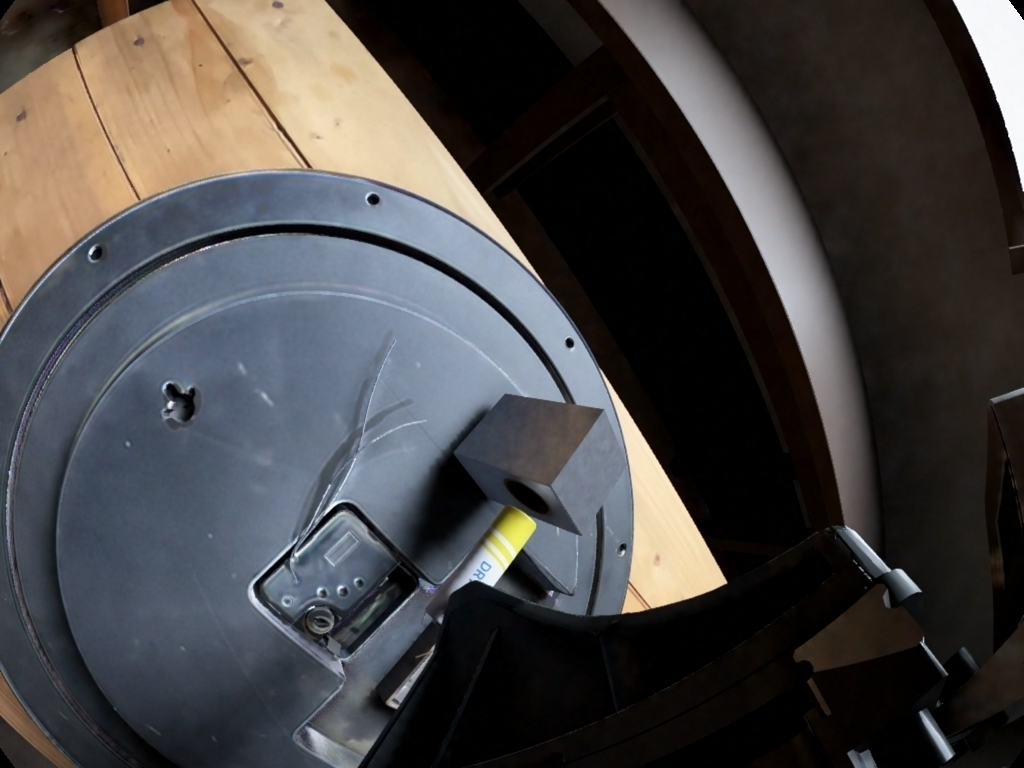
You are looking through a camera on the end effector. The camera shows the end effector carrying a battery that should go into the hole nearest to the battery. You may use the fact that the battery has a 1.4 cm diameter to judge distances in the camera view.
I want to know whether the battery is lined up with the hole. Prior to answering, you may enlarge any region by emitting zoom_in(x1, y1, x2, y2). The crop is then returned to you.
zoom_in(440, 450, 600, 610)
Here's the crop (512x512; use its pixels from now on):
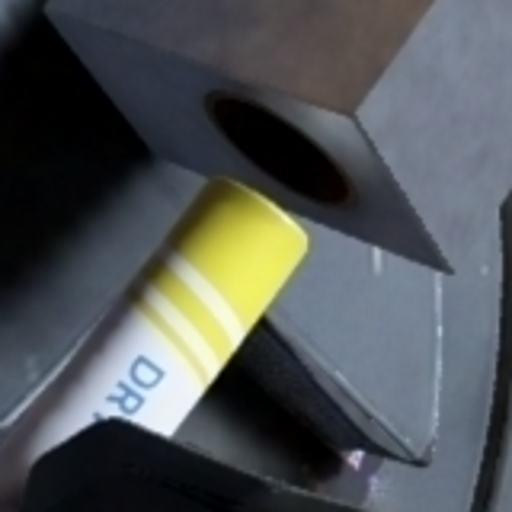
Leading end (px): [261, 208]
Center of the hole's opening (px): [279, 152]
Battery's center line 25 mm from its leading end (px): [131, 381]
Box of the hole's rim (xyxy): [213, 98, 348, 203]
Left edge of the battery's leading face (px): [212, 172]
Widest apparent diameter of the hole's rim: 164 px
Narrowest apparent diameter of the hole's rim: 51 px
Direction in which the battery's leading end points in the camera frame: [0.58, -0.69, 0.43]
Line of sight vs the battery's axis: 77 degrees
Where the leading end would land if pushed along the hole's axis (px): [300, 157]
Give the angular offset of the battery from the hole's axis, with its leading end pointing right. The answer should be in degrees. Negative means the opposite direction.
-1
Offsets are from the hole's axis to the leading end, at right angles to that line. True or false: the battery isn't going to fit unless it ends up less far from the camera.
False
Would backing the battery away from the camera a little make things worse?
No
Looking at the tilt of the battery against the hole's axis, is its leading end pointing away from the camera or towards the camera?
Towards
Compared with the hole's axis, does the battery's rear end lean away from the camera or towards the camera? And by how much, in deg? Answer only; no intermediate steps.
Away, 3 degrees
